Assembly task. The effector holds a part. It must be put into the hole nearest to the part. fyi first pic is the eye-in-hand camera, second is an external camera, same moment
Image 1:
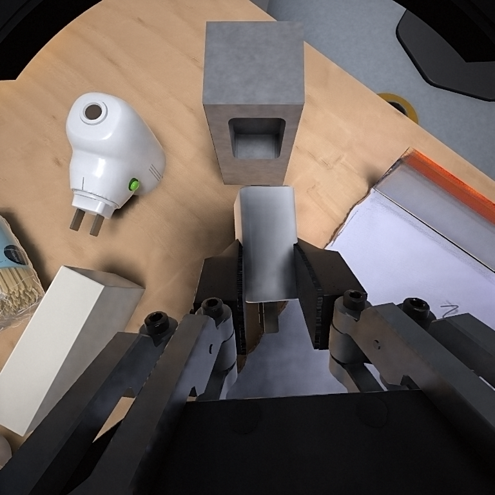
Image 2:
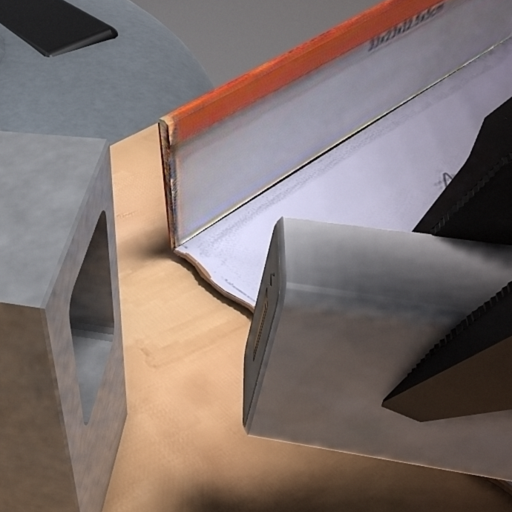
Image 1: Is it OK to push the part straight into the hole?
Not yet. Swing the part's rear end 4° to the left and 5° nearer to the camera, pivoting on its leading end. Twist it 8° anticlockwise, as seen from its rear end. Move the part 2 mm to the left and 2 mm further from the camera. Then push it straight in.
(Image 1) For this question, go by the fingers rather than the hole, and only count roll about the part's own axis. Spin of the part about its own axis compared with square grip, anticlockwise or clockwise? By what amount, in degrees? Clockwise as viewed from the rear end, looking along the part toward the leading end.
8° clockwise
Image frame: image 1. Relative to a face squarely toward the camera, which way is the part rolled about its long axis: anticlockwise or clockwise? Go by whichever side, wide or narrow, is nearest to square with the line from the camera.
clockwise
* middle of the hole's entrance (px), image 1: (256, 141)
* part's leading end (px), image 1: (260, 195)
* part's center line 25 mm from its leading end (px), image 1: (264, 248)
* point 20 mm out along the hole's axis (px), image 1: (256, 179)
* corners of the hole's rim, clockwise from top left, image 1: (227, 117), (286, 117), (279, 159), (233, 158)
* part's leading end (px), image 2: (258, 326)
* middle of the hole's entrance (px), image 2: (94, 321)
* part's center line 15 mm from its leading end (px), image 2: (348, 340)
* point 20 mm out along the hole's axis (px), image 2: (203, 337)
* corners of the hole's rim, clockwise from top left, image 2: (105, 201), (115, 334), (85, 433), (67, 304)
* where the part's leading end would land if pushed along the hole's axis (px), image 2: (97, 304)
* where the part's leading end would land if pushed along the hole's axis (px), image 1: (261, 138)
